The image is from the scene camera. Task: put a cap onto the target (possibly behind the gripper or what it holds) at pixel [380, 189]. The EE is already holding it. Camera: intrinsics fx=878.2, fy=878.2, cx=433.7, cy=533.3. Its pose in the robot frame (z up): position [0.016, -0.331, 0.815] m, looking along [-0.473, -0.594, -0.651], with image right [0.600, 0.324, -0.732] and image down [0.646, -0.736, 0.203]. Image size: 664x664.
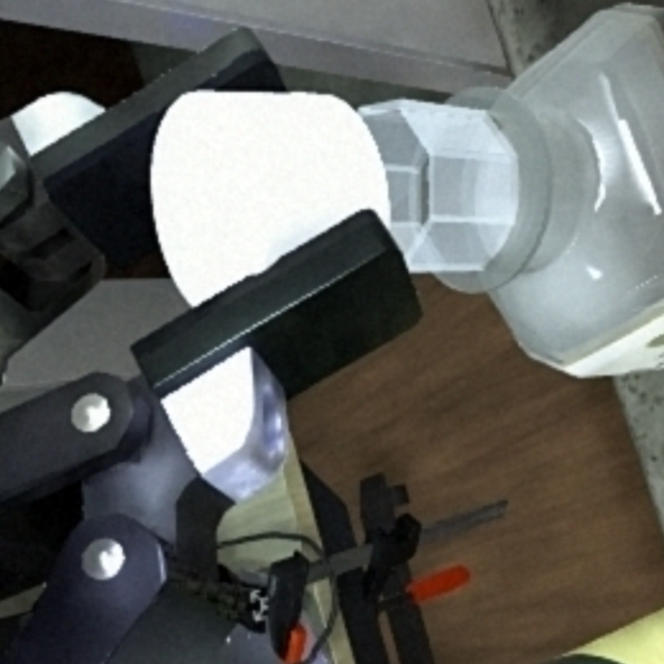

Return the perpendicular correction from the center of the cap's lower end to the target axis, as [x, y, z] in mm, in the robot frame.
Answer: [0.8, 4.0, 0.0]
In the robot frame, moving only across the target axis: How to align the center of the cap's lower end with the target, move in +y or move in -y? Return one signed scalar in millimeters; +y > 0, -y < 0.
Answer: 4
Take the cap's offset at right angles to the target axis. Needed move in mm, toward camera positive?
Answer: 2 mm
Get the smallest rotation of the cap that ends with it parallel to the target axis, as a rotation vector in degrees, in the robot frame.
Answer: [-4, 0, 0]
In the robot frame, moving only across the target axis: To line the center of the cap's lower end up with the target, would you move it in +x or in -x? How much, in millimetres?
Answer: +x, 1 mm
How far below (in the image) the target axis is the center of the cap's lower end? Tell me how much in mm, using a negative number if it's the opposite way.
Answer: 3
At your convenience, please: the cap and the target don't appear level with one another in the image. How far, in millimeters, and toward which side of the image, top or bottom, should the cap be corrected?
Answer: Toward the top, 3 mm
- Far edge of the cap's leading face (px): [270, 205]
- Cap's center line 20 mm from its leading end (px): [206, 213]
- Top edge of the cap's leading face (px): [321, 93]
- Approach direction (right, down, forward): [0.73, -0.20, 0.65]
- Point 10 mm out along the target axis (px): [328, 186]
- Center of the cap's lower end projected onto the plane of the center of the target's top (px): [370, 211]
